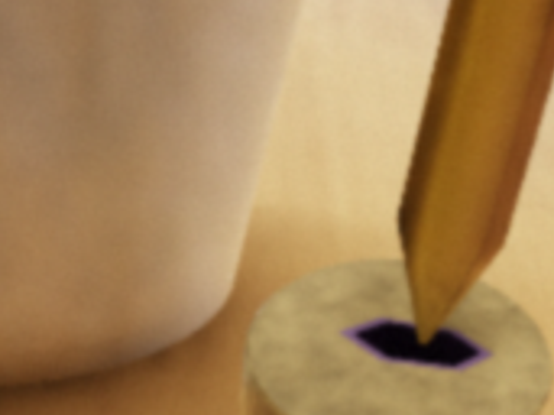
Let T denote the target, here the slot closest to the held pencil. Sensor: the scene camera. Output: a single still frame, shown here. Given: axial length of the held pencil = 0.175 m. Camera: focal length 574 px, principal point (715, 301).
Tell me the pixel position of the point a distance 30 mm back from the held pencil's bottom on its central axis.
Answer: (484, 114)
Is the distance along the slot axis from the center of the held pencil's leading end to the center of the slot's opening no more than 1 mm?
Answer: Yes
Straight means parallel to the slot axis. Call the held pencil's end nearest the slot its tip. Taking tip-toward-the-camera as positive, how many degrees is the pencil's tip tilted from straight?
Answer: 18 degrees
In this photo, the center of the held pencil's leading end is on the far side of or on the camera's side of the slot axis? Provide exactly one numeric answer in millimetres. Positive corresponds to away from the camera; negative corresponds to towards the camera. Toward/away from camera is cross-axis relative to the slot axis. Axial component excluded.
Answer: 0
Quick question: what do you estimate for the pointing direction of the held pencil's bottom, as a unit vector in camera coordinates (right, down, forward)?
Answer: [-0.36, 0.90, 0.24]
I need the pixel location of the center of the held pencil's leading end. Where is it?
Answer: (422, 343)
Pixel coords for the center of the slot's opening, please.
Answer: (420, 344)
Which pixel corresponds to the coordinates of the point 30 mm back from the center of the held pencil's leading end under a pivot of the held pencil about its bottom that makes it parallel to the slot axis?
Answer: (483, 139)
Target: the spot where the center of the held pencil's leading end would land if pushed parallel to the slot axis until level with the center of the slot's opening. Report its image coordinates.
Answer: (422, 345)
